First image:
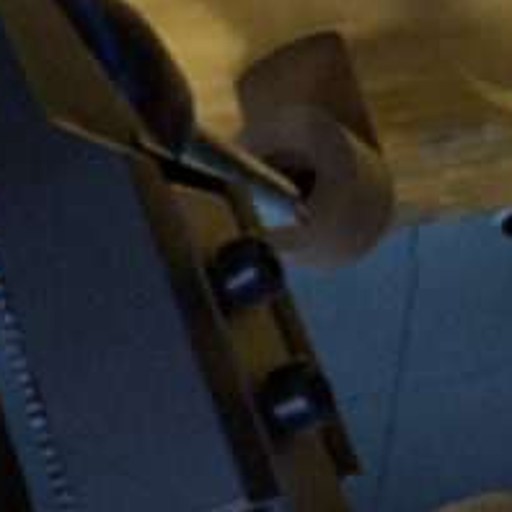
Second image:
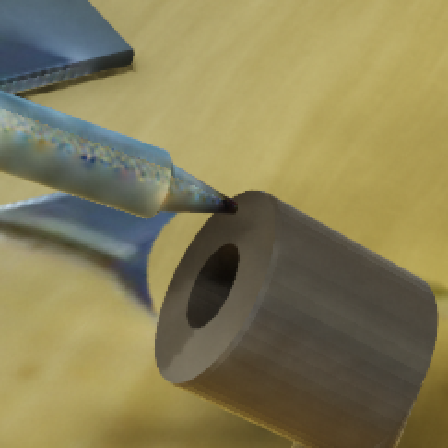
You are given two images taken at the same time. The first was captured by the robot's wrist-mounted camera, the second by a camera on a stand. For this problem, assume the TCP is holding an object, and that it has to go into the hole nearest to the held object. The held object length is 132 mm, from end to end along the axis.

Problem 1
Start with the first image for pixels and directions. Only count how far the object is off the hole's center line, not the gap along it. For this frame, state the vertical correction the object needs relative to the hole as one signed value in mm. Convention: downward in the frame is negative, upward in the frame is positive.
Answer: +7 mm
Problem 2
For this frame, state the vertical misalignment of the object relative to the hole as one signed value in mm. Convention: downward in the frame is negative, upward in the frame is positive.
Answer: -7 mm
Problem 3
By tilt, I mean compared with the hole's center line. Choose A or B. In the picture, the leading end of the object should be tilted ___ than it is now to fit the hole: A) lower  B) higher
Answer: B
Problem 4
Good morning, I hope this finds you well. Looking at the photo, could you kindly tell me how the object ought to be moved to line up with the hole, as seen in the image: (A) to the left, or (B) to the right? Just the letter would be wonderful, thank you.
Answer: A
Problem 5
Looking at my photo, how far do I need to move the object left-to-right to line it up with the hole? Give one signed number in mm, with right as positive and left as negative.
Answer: -4 mm
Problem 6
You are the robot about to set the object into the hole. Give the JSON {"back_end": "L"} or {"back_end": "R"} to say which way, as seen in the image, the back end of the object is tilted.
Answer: {"back_end": "L"}
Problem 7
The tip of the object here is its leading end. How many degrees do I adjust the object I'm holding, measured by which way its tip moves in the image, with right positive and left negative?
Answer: -9.0°
